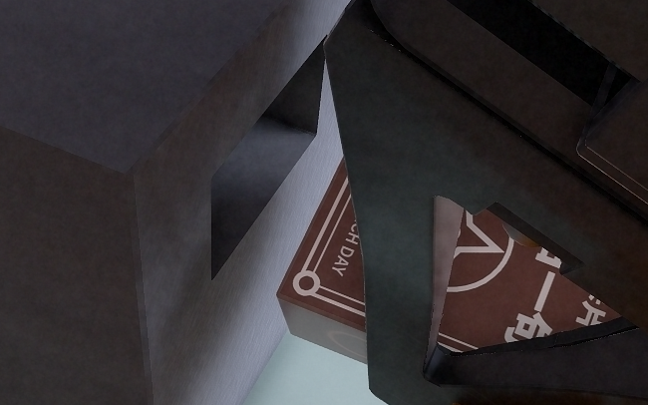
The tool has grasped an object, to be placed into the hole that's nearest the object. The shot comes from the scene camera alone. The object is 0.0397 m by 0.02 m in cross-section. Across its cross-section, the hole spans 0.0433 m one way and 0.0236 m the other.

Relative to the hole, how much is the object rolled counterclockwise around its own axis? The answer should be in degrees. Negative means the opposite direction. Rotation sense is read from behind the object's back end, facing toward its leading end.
22

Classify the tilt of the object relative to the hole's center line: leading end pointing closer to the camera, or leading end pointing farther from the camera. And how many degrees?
0°

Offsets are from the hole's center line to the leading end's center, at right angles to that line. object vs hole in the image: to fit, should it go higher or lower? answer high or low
high

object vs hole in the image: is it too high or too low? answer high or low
low

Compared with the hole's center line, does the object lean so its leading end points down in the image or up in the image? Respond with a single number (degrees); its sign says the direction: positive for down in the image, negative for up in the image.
0

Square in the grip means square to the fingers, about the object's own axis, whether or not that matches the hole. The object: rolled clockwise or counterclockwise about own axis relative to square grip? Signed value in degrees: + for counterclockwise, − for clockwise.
20

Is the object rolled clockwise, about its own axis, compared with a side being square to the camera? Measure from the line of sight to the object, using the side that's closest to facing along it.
Yes

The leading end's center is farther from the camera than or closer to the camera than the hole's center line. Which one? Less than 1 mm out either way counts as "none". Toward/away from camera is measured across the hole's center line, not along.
Closer

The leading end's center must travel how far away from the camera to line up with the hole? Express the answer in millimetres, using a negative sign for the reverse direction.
5.0
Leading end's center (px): [332, 211]
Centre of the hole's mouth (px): [271, 153]
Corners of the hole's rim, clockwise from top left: [327, 32], [316, 134], [211, 282], [210, 178]
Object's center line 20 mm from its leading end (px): [443, 254]
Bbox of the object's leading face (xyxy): [273, 82, 379, 334]
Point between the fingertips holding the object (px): [450, 291]
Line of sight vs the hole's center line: 73°
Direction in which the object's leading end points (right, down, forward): [-0.93, -0.37, 0.07]
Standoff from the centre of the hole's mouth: 14.5 mm
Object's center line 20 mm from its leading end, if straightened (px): [444, 254]
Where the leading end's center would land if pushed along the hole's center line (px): [252, 180]
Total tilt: 0°
